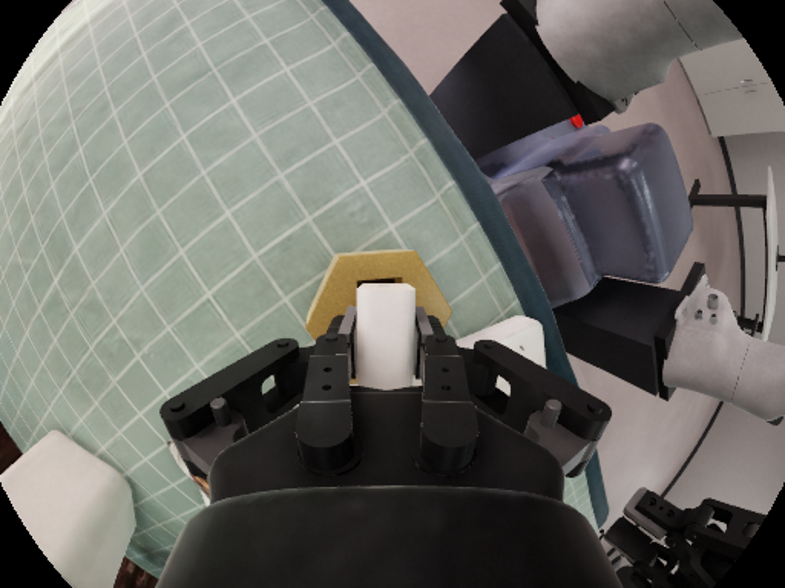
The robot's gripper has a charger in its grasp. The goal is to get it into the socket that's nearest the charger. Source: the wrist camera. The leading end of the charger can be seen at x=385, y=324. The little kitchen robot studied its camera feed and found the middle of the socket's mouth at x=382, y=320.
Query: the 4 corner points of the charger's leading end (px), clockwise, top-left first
x=367, y=283, x=404, y=283, x=403, y=364, x=367, y=363
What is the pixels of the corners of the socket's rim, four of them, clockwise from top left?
x=356, y=280, x=402, y=276, x=406, y=355, x=363, y=361
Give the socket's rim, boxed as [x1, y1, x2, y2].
[356, 276, 406, 361]
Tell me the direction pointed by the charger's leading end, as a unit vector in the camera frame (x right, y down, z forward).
[-0.02, -0.09, 1.00]
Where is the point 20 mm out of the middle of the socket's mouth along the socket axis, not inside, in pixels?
x=389, y=329
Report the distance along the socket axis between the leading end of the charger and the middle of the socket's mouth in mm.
Unclear from this far: roughly 4 to 23 mm. A closer look would settle it.
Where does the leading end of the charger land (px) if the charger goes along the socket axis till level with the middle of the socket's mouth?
x=382, y=320
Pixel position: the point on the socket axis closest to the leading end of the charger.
x=385, y=324
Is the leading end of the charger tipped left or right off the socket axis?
Right
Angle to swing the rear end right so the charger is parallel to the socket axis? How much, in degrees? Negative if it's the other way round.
12
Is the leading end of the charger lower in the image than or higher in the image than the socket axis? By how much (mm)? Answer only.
Lower, 0.3 mm
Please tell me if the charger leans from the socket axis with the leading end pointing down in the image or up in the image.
Down
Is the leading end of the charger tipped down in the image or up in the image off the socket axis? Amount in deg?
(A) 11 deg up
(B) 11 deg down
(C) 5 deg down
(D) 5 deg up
C
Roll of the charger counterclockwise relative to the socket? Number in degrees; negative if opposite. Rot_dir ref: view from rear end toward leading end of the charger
-4
